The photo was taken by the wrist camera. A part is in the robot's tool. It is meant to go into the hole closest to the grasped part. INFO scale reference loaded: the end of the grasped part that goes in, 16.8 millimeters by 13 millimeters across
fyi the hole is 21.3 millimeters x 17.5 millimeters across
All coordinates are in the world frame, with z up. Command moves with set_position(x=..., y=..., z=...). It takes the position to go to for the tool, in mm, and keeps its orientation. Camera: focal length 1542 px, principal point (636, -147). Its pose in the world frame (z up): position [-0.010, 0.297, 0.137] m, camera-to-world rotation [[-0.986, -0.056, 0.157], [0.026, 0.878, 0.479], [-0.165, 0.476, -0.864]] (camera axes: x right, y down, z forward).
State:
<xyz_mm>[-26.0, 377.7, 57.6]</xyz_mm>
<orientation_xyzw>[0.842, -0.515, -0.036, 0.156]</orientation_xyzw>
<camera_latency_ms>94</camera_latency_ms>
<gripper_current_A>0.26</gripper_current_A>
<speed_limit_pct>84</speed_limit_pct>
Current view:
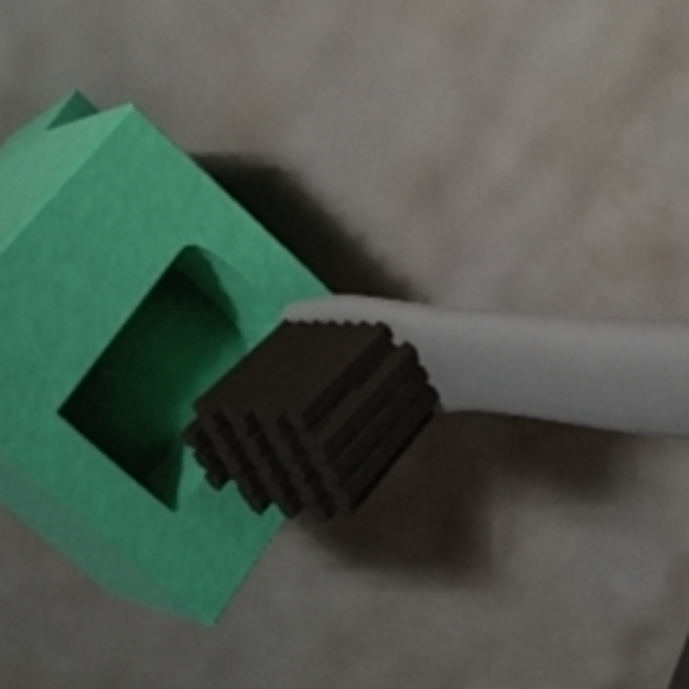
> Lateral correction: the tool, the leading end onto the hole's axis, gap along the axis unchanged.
set_position(x=-24.4, y=375.2, z=57.0)
